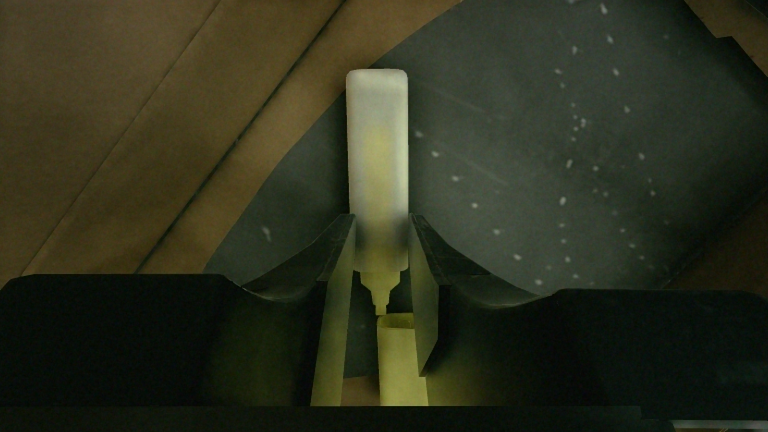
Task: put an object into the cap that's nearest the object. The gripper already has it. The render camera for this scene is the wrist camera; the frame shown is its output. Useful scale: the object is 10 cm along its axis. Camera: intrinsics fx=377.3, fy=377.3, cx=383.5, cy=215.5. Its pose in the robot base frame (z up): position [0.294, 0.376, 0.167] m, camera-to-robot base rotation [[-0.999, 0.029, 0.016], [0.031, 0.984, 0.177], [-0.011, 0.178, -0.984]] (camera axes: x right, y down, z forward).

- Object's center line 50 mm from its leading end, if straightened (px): (376, 200)
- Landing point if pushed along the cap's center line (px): (381, 319)
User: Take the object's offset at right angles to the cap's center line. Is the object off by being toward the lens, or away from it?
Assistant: Away from the lens, 2 mm.
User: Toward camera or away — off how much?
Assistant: 2 mm away from the camera.
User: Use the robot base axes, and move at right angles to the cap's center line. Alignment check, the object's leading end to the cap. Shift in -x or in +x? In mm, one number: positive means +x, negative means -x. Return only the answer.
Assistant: -10
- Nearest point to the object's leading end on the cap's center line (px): (404, 315)
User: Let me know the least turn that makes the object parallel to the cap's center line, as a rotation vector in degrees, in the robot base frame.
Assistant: [4, 0, 1]
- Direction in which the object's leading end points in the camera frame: [0.01, 0.97, 0.25]
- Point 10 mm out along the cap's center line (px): (403, 298)
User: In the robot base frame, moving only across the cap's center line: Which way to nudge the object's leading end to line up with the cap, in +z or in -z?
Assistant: +z
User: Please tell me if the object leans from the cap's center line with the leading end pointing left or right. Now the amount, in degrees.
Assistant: Left, 1 degree
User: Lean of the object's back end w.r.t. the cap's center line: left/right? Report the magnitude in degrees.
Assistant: Right, 1 degree
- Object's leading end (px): (380, 314)
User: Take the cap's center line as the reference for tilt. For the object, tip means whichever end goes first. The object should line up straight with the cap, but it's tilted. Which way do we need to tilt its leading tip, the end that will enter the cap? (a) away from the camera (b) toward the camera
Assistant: b
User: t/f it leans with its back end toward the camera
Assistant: true
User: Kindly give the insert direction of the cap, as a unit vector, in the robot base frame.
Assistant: [0.00, 1.00, 0.00]
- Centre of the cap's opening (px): (404, 320)
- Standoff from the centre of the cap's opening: 2 mm
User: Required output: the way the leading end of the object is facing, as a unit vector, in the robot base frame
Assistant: [0.02, 1.00, -0.07]
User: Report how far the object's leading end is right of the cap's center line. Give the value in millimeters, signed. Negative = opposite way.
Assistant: -10
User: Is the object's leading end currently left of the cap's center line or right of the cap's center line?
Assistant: Left
